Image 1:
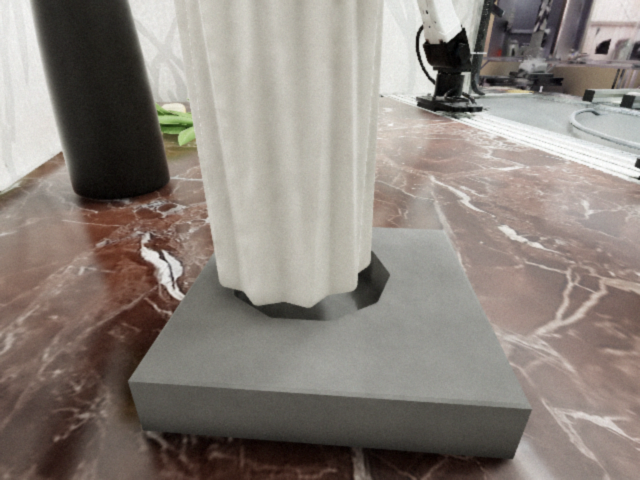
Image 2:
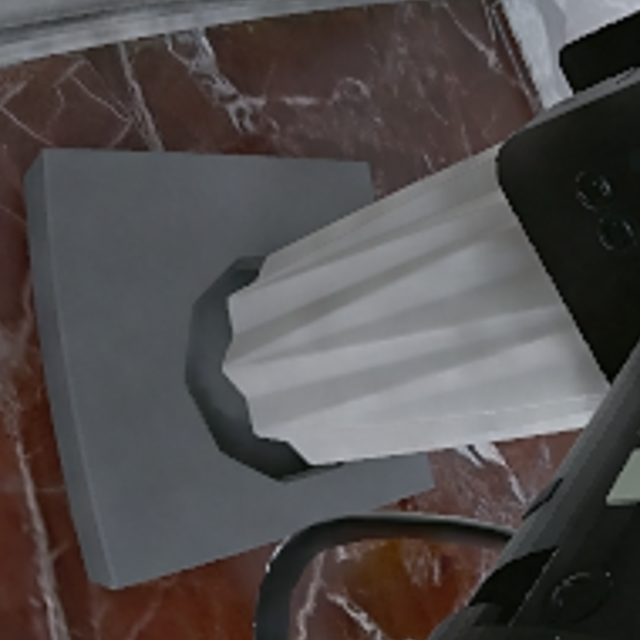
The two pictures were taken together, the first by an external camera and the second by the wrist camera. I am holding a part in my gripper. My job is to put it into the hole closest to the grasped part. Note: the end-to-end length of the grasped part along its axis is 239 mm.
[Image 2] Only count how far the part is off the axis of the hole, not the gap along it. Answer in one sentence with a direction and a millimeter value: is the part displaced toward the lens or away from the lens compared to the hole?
It is displaced 8.6 mm away from the lens.

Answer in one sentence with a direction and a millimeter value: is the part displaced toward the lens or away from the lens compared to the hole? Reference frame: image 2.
It is displaced 8.6 mm away from the lens.
